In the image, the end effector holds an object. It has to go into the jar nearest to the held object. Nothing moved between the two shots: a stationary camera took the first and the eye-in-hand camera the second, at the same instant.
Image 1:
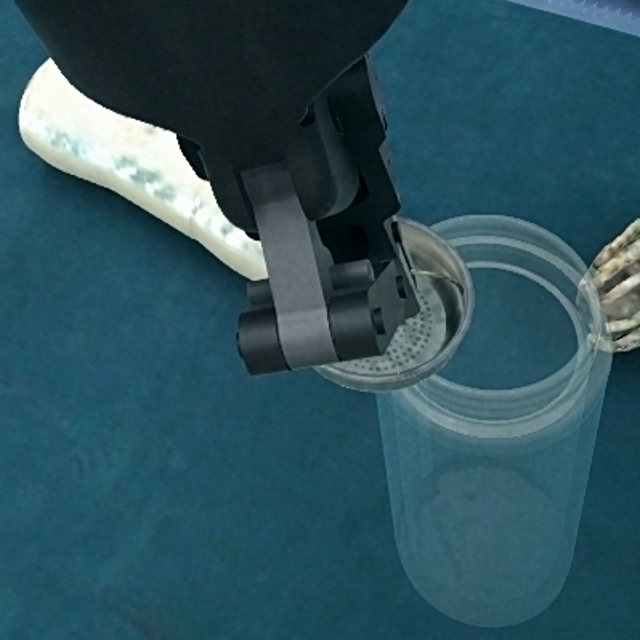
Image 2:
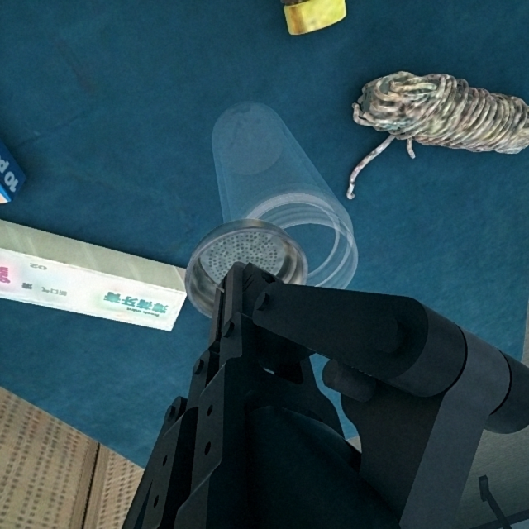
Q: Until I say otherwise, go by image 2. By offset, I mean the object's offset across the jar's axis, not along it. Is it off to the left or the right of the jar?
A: left

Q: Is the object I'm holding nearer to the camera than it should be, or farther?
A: It's nearer than it should be.
